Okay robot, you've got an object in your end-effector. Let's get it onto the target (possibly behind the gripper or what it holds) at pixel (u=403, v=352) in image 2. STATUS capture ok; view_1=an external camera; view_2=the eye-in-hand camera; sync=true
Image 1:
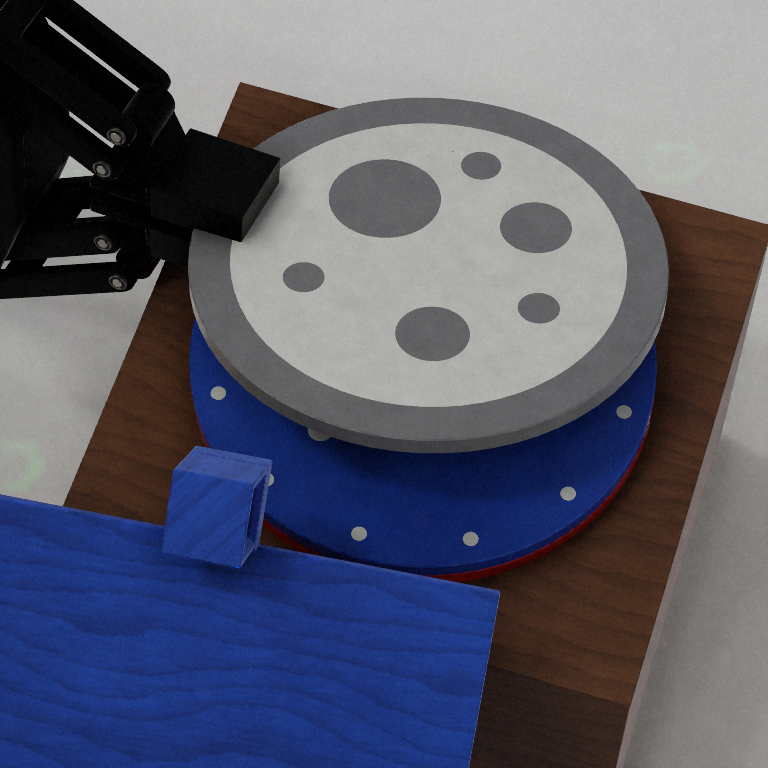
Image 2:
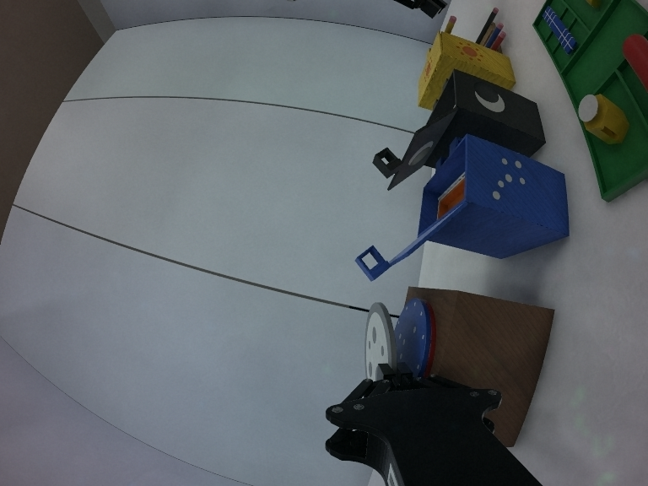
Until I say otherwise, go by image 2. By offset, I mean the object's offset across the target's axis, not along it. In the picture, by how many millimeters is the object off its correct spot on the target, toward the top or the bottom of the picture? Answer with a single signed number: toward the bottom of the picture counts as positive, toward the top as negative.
+8.0 mm

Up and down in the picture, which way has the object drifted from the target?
Down

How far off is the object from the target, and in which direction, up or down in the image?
8.0 mm down

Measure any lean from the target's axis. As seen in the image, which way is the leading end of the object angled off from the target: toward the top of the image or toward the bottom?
top
